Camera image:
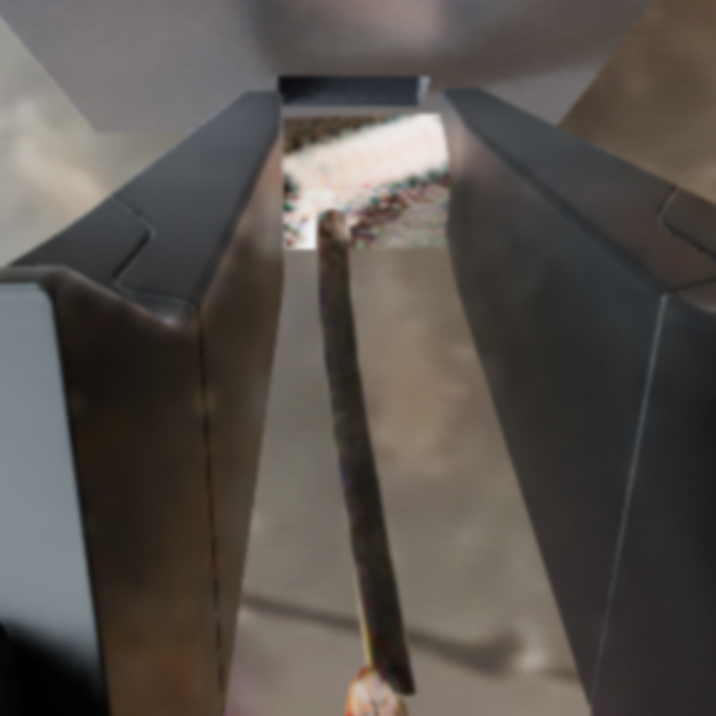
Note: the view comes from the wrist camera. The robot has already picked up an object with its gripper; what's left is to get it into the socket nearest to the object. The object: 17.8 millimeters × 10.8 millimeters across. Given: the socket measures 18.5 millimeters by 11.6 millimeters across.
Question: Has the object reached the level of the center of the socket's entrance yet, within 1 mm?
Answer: No
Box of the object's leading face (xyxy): [281, 112, 444, 178]

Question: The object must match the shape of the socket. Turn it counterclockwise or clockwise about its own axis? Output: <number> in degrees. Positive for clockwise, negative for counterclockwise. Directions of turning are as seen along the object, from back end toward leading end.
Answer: 2
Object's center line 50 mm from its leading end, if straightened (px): [365, 650]

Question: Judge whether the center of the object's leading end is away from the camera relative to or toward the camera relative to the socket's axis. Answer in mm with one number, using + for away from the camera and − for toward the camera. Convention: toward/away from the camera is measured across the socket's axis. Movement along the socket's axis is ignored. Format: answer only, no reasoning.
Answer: -6.4
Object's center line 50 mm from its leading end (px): [375, 640]

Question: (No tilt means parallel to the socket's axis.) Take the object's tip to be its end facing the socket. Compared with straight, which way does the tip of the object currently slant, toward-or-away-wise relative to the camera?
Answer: Away from the camera
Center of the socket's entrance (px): [350, 91]
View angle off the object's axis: 49 degrees
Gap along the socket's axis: 8.7 mm
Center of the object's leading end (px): [362, 146]

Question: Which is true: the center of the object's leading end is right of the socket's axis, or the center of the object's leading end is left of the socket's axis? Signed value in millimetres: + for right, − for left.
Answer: 1.5

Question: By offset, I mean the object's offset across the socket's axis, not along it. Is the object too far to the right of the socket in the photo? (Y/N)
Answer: Y

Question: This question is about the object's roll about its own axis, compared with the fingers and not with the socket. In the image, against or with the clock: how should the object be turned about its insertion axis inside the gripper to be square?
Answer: with the clock

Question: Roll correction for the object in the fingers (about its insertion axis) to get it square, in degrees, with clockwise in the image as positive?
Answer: 3°
